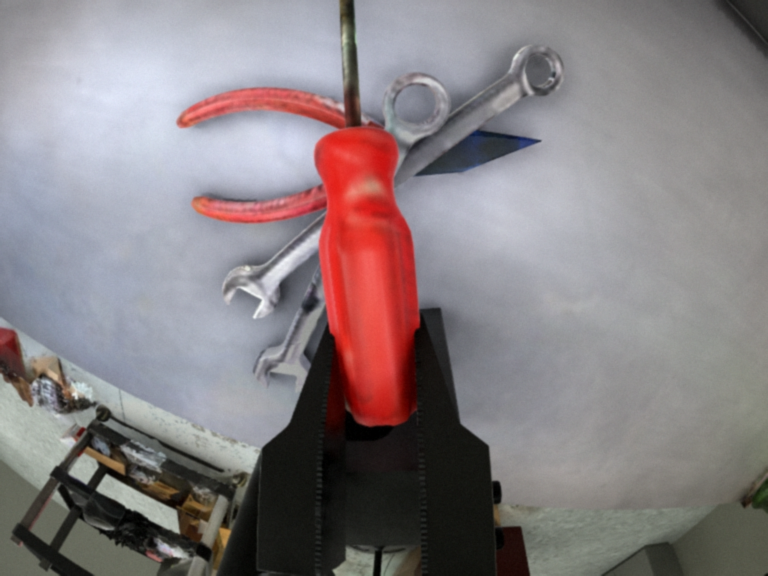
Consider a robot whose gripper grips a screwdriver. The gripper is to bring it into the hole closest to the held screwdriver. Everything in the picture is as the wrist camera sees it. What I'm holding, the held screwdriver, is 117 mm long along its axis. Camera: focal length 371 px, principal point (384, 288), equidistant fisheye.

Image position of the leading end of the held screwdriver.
(384, 413)

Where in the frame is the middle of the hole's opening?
(365, 414)

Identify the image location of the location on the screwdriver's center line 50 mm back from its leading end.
(362, 213)

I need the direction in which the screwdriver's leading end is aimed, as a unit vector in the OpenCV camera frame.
[0.10, 0.97, 0.22]

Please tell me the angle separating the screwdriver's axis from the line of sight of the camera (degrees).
58°

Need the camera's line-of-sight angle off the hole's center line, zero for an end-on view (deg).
46°

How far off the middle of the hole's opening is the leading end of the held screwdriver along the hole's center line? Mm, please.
11.9 mm

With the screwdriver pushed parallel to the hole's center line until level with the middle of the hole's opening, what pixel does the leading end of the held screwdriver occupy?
(389, 442)

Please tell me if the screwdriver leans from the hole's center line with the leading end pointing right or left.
left

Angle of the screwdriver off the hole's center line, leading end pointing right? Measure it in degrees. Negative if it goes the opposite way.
-3

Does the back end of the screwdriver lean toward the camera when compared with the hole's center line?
no

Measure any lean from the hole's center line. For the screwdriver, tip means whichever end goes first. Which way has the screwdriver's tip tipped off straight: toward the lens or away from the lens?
Toward the lens, by 12°.

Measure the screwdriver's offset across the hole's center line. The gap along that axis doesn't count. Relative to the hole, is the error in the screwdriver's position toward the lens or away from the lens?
Toward the lens

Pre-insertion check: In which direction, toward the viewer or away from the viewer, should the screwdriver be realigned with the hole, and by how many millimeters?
Away from the viewer, 12.9 mm

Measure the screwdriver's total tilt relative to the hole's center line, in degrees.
13°
